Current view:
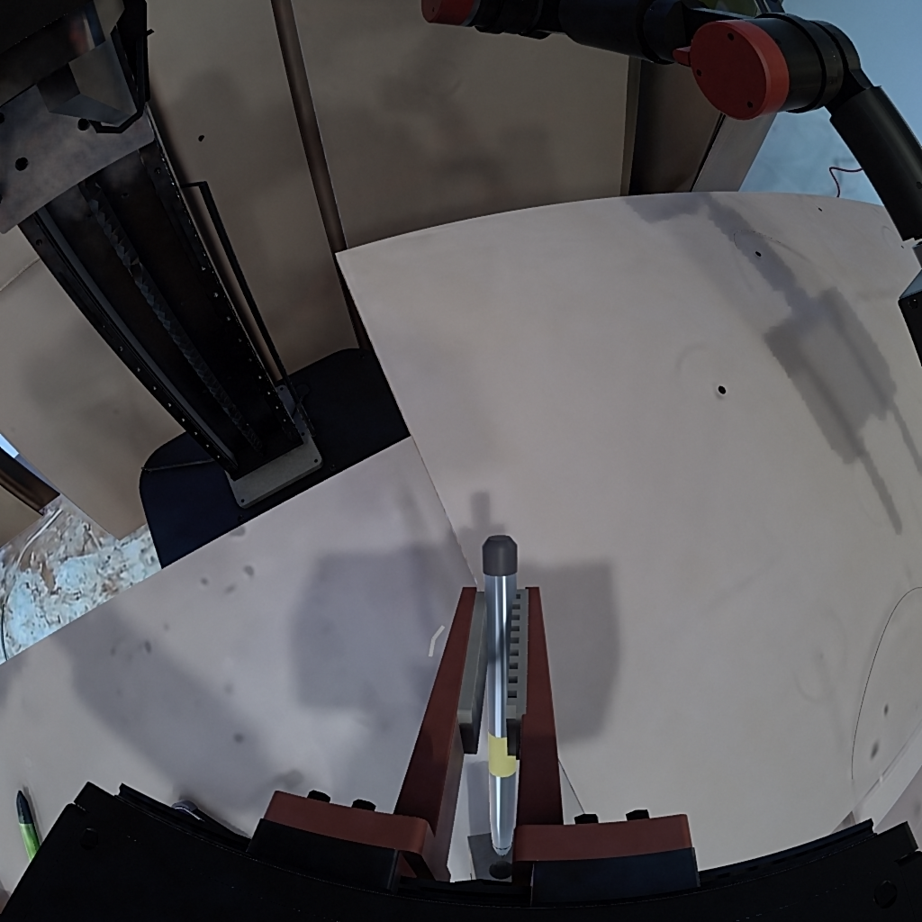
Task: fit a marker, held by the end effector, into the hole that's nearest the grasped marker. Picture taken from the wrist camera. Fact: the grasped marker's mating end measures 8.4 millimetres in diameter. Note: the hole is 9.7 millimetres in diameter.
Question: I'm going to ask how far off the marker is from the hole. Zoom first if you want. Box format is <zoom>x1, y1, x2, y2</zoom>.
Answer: <zoom>440, 790, 540, 890</zoom>
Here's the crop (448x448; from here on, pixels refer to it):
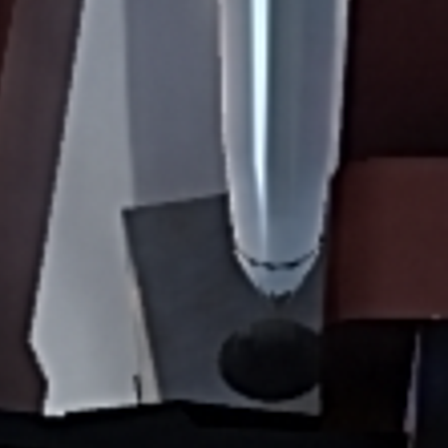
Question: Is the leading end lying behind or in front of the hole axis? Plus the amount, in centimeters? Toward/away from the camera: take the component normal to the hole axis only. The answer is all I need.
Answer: 0.0 cm
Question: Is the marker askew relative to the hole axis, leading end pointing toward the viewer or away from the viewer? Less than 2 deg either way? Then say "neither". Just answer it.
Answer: Toward
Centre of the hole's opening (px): (273, 360)
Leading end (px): (276, 301)
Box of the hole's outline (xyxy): [217, 318, 330, 403]
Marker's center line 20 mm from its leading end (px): (278, 167)
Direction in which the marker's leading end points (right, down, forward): [0.04, 1.00, 0.08]
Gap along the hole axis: 1.1 cm
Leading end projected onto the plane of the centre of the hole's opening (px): (277, 360)
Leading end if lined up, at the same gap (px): (272, 300)
